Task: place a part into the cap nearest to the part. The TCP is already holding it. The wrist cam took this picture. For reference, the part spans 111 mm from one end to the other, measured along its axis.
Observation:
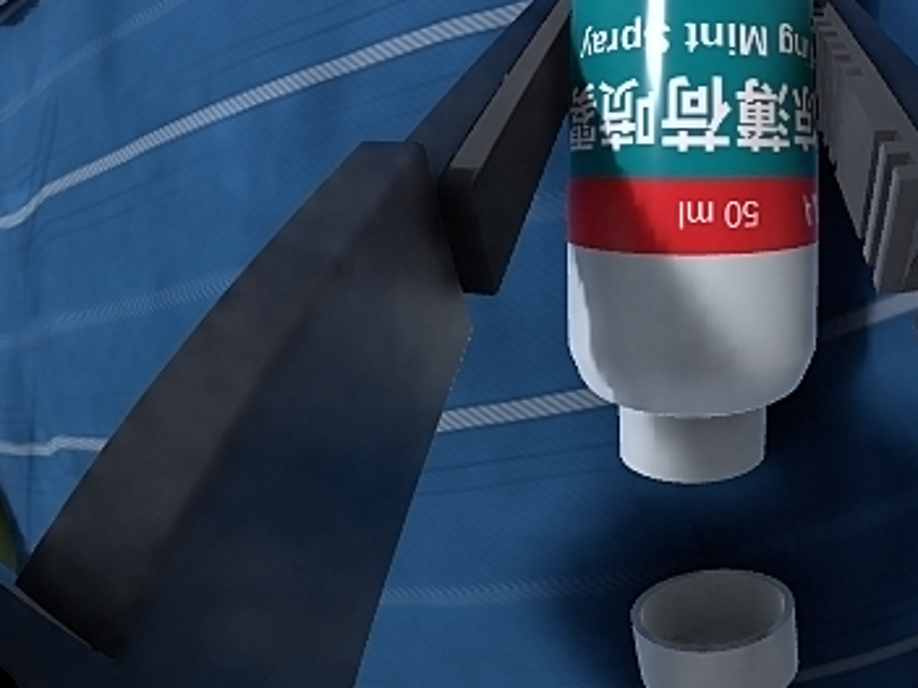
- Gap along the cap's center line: 27.5 mm
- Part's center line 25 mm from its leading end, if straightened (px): [674, 286]
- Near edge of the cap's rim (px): [717, 646]
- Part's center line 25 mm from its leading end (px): [692, 287]
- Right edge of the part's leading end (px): [763, 448]
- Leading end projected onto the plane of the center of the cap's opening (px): [710, 601]
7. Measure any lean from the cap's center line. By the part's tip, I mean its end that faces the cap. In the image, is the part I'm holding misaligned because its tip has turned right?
No
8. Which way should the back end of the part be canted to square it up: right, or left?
It should be canted left.
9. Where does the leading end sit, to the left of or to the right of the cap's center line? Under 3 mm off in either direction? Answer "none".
none
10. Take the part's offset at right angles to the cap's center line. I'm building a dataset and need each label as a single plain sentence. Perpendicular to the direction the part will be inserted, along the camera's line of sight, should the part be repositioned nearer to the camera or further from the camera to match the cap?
It should be repositioned nearer to the camera.
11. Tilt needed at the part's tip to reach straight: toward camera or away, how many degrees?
Toward, 5°
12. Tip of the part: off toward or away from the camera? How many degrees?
Away, 5°
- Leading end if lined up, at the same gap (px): [694, 455]
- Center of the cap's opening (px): [712, 607]
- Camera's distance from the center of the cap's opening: 10.7 cm
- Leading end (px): [692, 451]
